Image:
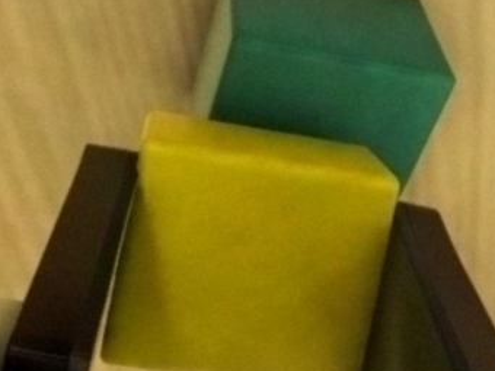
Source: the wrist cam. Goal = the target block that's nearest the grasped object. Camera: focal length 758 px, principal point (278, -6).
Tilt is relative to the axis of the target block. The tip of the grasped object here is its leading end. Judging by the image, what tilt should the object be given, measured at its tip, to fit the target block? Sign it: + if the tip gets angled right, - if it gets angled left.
6°
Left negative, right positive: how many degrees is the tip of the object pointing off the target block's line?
-6°
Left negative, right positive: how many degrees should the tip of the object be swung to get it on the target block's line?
6°
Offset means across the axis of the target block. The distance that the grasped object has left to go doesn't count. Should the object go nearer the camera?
Yes
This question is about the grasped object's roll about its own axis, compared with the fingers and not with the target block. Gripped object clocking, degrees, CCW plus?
+2°
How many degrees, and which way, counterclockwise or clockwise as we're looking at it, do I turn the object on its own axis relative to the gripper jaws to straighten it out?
2 degrees clockwise
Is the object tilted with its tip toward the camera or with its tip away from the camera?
It's tilted 27° with its tip away from the camera.
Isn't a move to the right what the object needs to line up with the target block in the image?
Yes
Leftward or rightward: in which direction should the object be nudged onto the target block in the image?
Rightward
